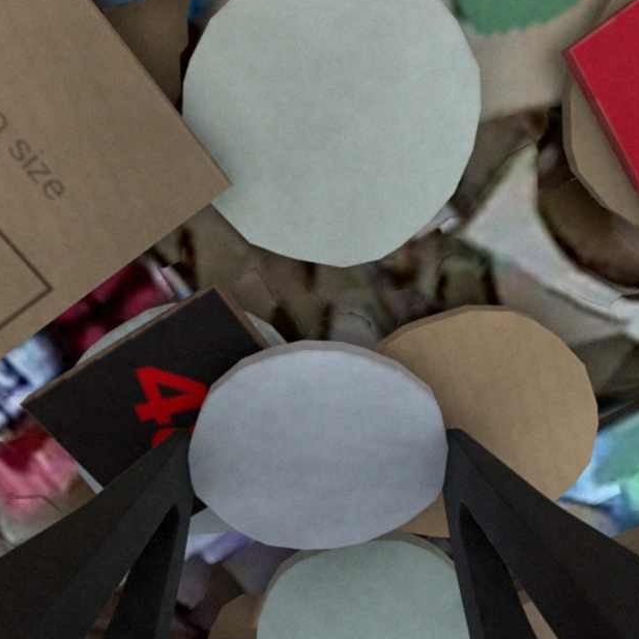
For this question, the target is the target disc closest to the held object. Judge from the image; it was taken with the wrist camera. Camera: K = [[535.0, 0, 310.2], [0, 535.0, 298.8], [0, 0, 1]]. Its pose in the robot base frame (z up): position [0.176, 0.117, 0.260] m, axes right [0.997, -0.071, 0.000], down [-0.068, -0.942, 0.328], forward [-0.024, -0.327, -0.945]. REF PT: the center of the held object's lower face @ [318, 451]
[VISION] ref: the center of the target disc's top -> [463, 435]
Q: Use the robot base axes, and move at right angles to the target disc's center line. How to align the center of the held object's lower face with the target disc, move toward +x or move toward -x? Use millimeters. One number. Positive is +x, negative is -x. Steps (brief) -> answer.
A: Move to the right ≈ 31.1 mm, along [0.98, 0.18, 0.00]
Move away from the viewer ≈ 6.4 mm, along [0.18, -0.98, 0.00]
x: 31.1 × 0.98 + 6.4 × 0.18 = 31.6 mm
Final answer: 31.6
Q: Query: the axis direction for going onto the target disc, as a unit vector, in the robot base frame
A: [0.00, 0.00, -1.00]
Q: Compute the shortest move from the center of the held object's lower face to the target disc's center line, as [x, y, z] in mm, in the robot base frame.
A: [31.7, -0.7, 0.0]
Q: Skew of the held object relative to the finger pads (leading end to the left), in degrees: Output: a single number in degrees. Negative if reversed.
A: 1
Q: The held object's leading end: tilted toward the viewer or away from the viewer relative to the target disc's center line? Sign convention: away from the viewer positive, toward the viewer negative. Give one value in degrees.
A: -7
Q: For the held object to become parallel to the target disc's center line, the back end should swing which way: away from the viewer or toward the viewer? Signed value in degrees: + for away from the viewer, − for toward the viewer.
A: -7
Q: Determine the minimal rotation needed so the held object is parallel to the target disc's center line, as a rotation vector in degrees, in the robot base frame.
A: [-7, 0, 0]
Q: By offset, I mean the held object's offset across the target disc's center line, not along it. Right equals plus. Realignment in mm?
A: 31.1 mm
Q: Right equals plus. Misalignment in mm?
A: -31.1 mm
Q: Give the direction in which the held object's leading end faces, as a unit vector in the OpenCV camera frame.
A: [-0.02, -0.43, 0.90]
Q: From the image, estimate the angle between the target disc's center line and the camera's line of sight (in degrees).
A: 36°
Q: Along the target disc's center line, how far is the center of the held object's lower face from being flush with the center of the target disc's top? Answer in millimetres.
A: 3.4 mm
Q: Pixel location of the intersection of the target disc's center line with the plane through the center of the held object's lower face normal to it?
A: [467, 444]
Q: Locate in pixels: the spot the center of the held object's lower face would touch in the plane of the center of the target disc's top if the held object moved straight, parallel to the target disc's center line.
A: [318, 441]
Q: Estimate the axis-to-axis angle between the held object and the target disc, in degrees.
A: 7°
